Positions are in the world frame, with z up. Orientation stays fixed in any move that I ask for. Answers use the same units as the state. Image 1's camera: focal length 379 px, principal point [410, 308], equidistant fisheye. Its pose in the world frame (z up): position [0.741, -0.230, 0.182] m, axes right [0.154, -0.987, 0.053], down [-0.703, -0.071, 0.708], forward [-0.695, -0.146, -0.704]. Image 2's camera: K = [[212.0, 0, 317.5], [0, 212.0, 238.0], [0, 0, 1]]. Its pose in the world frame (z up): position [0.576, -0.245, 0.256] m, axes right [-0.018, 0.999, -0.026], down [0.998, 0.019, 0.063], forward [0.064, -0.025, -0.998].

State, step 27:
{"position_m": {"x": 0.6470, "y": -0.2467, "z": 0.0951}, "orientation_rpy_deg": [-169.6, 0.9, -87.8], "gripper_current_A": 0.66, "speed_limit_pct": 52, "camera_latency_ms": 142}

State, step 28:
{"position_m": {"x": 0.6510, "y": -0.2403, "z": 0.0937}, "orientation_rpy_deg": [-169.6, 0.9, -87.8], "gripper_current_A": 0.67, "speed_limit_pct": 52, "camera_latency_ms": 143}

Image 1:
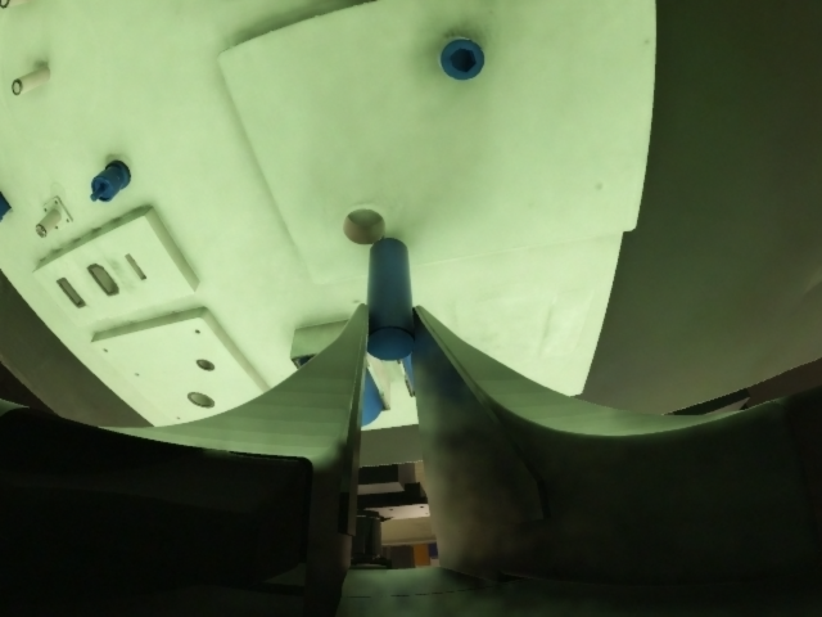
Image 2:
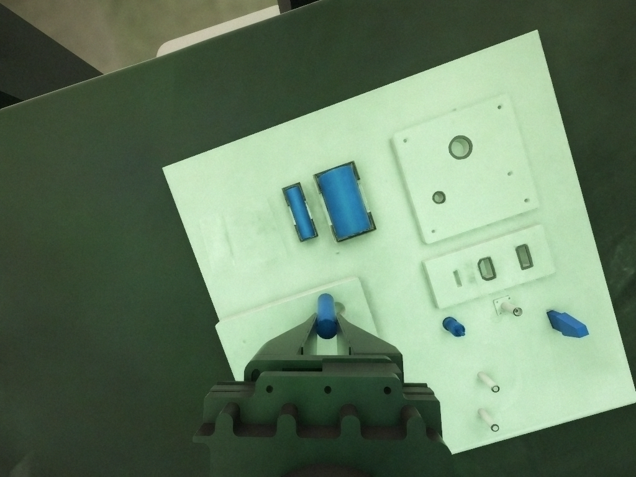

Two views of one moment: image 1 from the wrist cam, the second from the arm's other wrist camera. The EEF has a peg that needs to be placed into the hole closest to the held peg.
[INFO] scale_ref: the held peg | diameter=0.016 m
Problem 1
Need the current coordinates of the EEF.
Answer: {"x": 0.6510, "y": -0.2403, "z": 0.0937}
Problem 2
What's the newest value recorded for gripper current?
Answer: 0.67 A
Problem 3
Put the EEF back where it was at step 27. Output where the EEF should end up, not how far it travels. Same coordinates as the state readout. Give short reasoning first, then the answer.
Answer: Now at {"x": 0.6510, "y": -0.2403, "z": 0.0937}
Move by {"x": -0.0040, "y": -0.0064, "z": 0.0014}
x: 0.6510 - 0.0040 = 0.6470
y: -0.2403 - 0.0064 = -0.2467
z: 0.0937 + 0.0014 = 0.0951
So: {"x": 0.6470, "y": -0.2467, "z": 0.0951}
